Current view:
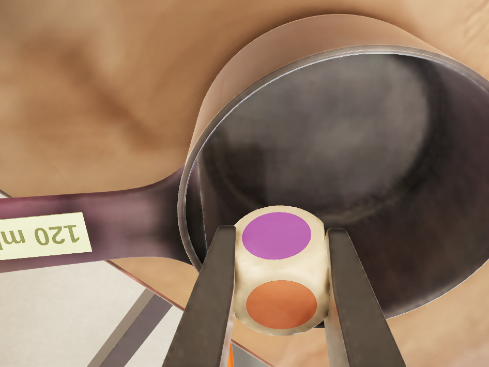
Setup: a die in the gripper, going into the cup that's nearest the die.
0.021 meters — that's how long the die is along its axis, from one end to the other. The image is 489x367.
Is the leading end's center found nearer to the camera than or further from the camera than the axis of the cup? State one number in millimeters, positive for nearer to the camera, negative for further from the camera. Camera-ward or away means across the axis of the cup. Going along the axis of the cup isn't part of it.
-0.8
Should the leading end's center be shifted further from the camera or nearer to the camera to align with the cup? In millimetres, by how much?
Nearer, 0.8 mm
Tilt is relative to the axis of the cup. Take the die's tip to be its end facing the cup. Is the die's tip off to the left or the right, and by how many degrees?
The right, 6°
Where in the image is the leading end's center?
[278, 237]
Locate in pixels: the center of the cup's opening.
[353, 209]
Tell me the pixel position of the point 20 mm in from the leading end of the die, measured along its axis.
[281, 301]
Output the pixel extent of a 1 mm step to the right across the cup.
4.3
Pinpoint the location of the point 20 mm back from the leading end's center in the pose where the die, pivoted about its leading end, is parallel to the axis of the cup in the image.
[291, 297]
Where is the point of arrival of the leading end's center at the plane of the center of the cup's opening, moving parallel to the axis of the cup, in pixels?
[278, 233]
